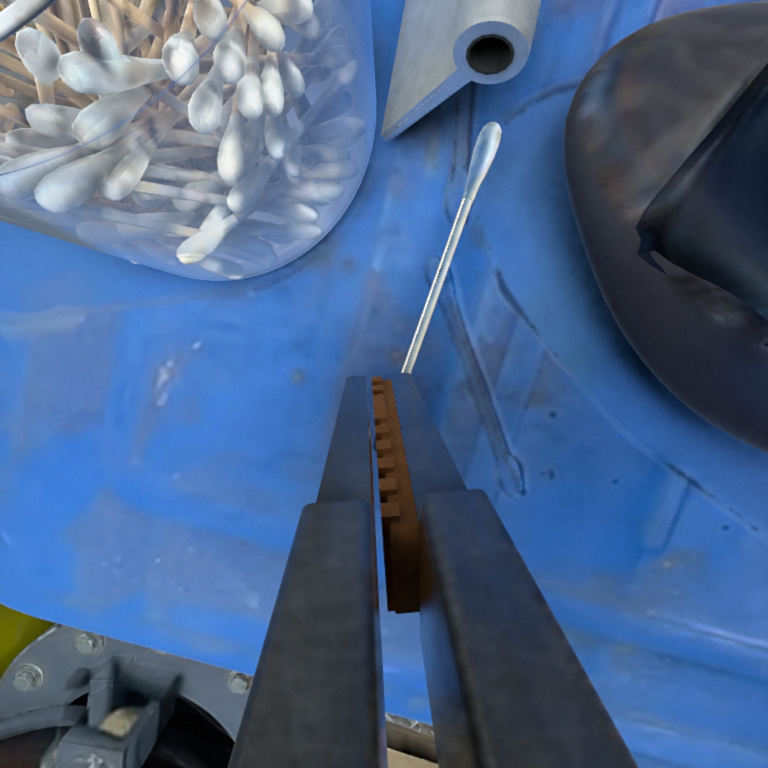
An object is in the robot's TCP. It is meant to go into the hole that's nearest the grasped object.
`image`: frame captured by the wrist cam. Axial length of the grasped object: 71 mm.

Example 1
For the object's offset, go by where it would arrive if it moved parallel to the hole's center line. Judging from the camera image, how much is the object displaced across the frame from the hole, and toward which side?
3 mm toward the right
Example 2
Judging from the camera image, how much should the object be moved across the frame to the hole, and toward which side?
3 mm toward the left
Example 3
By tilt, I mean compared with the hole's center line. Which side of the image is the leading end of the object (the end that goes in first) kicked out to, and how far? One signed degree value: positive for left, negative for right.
-8°
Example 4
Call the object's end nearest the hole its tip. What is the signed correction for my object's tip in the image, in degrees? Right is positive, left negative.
-8°
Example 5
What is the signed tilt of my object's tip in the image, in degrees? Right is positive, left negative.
8°
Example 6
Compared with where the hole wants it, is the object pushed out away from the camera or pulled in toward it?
Pushed out
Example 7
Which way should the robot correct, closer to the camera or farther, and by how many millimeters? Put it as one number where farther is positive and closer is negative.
-8 mm
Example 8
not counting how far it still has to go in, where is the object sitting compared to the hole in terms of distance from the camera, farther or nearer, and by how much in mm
farther, 8 mm
